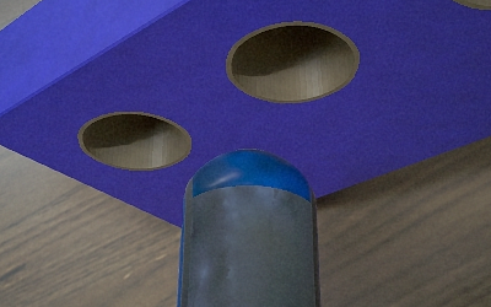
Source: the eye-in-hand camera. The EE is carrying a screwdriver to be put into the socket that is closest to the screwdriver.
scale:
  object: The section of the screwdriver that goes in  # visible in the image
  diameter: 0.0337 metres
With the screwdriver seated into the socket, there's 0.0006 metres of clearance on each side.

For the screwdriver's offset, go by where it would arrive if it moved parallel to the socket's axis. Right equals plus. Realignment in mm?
12.7 mm
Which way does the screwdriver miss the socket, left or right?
left
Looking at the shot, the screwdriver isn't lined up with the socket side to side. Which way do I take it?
Right
